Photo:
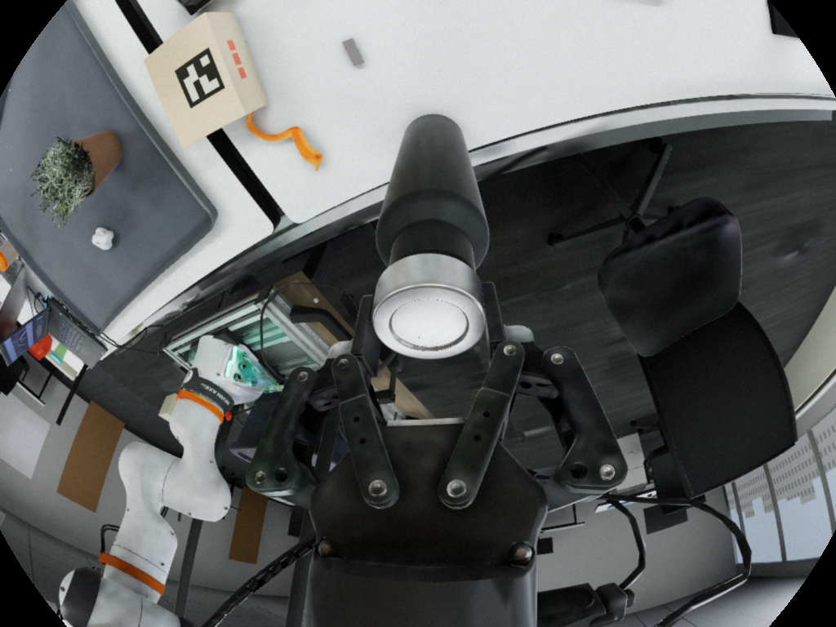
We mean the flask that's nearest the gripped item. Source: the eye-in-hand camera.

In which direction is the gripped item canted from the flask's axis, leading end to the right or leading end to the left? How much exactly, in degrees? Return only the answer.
0 degrees

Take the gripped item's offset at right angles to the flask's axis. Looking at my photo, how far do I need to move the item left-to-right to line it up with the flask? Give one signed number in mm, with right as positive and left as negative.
+1 mm

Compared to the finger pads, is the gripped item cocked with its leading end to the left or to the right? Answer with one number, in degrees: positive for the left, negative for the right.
0

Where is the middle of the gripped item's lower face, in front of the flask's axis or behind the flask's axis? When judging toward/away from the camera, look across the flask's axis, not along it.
Behind
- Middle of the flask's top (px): (431, 285)
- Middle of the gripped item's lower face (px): (429, 295)
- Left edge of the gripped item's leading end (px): (376, 294)
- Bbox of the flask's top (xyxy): [386, 248, 477, 316]
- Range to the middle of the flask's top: 17.3 cm
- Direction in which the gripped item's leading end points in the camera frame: [0.03, -0.74, 0.67]
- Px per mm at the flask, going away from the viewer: 1.4
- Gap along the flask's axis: 0.5 cm
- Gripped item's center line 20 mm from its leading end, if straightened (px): (428, 324)
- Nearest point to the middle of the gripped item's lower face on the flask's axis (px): (431, 292)
